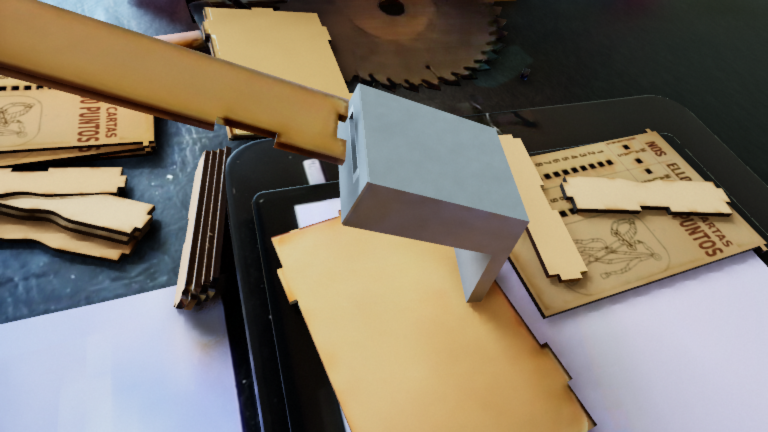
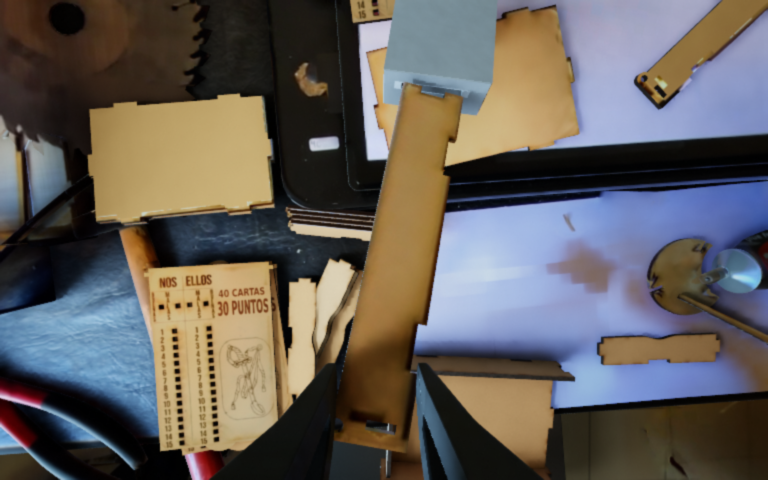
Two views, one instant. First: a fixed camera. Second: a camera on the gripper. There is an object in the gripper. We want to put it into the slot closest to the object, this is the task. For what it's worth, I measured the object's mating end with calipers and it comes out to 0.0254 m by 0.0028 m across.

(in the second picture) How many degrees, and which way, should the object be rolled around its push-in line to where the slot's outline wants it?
6° counterclockwise.
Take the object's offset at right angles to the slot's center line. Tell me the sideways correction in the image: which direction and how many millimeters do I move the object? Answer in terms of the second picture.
Left, 0.7 mm
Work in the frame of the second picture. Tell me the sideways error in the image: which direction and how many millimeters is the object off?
Right, 0.7 mm
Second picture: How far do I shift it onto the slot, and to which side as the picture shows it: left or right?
0.7 mm to the left
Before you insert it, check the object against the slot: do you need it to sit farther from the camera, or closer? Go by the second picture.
Farther
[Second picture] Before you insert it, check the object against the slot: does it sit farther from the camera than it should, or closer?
Closer
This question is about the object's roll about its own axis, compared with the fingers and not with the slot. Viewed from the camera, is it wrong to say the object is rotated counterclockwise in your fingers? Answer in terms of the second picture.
Yes
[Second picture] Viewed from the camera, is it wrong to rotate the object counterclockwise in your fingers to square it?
No
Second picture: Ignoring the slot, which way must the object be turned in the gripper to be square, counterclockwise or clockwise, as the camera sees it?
It must be turned counterclockwise in the gripper.
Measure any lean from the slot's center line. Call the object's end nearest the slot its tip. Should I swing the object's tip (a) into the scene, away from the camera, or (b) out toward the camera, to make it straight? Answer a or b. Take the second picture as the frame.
a
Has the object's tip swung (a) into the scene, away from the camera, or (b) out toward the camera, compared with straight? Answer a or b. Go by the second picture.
b
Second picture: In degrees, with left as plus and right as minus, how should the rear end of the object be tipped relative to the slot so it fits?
-3°
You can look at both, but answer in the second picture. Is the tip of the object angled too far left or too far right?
Too far right
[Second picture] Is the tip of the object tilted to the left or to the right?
The tip is tilted to the right.
